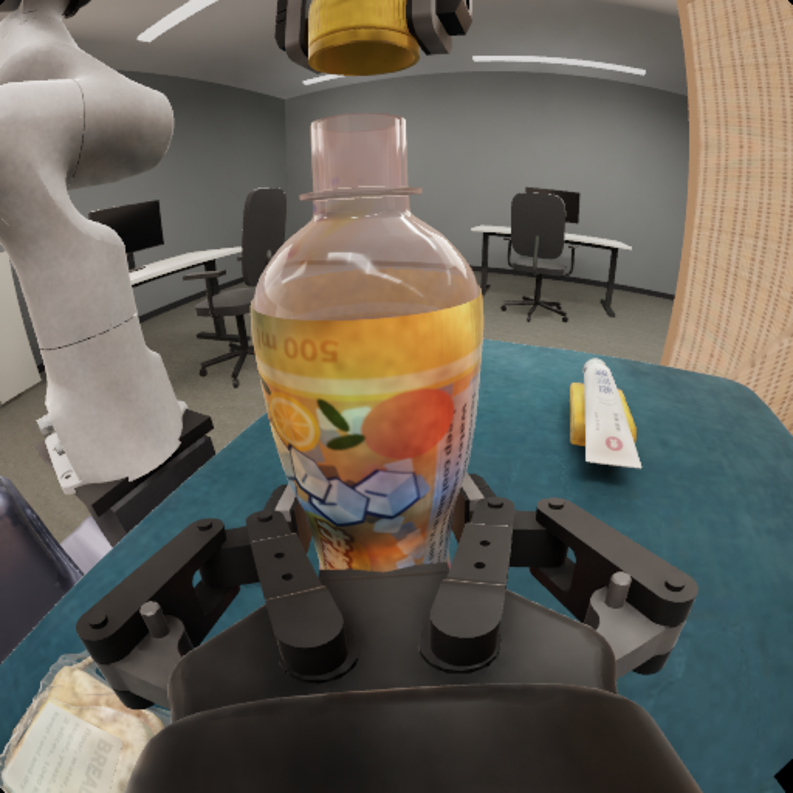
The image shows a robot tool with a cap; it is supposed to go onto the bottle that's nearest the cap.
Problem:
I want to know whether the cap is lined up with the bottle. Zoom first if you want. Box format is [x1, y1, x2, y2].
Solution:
[250, 0, 470, 220]
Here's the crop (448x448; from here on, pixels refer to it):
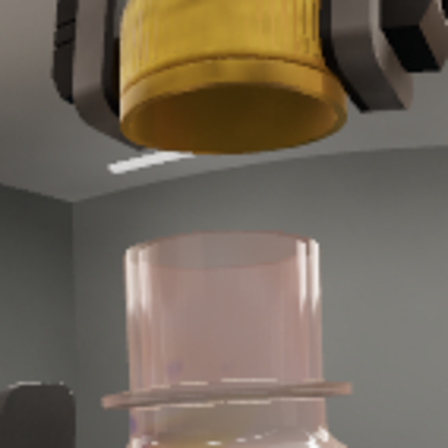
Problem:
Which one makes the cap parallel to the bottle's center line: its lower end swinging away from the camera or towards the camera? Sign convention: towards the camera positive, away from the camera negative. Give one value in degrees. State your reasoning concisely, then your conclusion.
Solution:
Lower end at x=233, y=122
20 mm back along its center line: x=230, y=8
If it were straight, that would be at x=232, y=9
The difference has a component of 0.4 px towards the camera
At about 3.05 px/mm, that's 0.4 / 3.05 = 0.1 mm
Its top leans asin(0.1 / 20) = 0° that way
Final answer: 0
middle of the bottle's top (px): x=221, y=250
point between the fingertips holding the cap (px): x=244, y=69
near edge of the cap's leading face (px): x=233, y=81
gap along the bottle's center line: 20.9 mm
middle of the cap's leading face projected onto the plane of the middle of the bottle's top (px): x=236, y=255
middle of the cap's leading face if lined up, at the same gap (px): x=218, y=113
